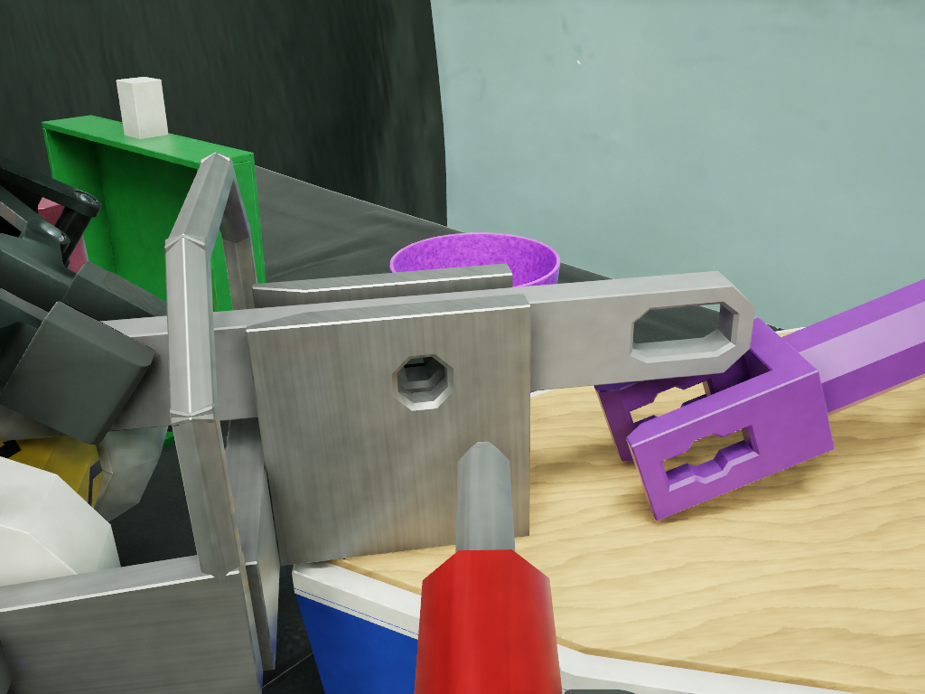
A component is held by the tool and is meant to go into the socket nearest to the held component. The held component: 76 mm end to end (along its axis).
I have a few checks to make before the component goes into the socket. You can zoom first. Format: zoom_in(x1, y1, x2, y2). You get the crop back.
zoom_in(340, 290, 620, 570)
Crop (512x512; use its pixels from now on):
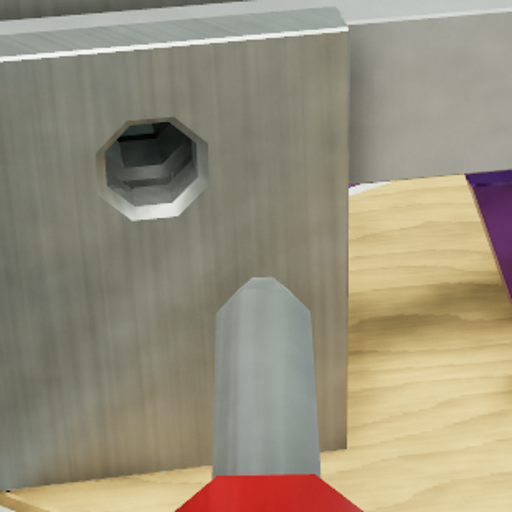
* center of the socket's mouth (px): [153, 168]
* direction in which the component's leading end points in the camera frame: [0.01, -0.45, 0.89]
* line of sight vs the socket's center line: 29°
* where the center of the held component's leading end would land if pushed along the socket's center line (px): [225, 174]
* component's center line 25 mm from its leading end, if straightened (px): [319, 476]

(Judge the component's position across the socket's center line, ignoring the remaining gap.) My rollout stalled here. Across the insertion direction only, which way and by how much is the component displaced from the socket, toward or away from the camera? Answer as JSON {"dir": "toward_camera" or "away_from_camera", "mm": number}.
{"dir": "away_from_camera", "mm": 2.8}

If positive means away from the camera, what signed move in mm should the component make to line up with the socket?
-2.8 mm

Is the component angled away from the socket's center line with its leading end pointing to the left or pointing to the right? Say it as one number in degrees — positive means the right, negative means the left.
+9

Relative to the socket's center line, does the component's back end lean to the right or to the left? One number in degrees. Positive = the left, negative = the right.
+9

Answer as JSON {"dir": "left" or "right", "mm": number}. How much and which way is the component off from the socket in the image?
{"dir": "right", "mm": 6.7}

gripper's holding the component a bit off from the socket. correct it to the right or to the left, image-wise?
to the left
